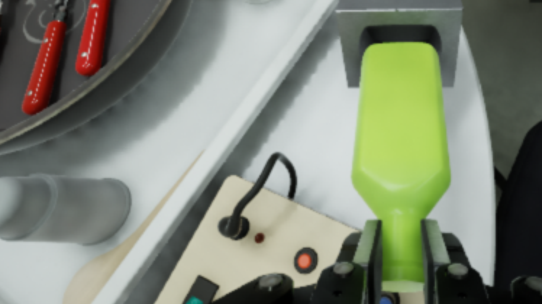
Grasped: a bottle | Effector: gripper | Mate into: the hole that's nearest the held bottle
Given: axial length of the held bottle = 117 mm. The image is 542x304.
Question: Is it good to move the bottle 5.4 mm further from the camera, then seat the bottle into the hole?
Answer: No. That move goes the wrong way. Swing the bottle's tail end 8.2 deg nearer to the camera, pivoting on its leading end. Move the bottle 5.4 mm nearer to the camera. Then push it straight in.
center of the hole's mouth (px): [399, 49]
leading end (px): [400, 61]
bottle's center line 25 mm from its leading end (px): [400, 93]
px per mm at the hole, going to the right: 1.7
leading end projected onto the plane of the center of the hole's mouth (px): [400, 57]
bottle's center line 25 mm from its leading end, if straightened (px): [399, 88]
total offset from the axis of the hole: 5.4 mm
